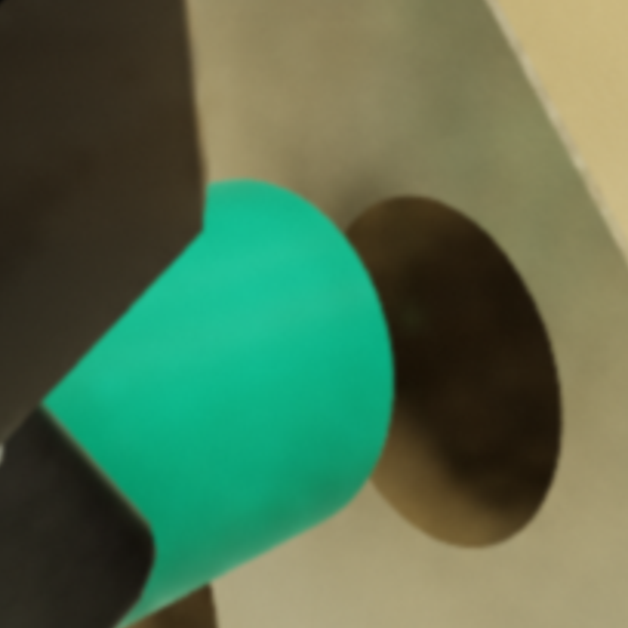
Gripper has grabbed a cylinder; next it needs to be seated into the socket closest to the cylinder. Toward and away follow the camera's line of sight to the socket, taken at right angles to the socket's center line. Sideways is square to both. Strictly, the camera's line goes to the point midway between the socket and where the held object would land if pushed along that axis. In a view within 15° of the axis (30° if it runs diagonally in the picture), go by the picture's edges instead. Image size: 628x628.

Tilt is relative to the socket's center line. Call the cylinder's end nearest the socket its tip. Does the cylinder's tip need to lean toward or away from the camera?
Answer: It needs to lean toward the camera.

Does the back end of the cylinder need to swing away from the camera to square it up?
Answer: Yes

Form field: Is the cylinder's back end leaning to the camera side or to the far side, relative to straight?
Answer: The back end leans 11.1° to the camera side.

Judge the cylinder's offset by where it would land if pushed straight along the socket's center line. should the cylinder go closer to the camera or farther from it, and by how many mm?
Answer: closer to the camera, 4.3 mm

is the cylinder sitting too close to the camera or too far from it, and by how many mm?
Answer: too far from the camera, 4.3 mm

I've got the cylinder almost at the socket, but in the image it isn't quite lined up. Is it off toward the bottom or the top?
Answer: top
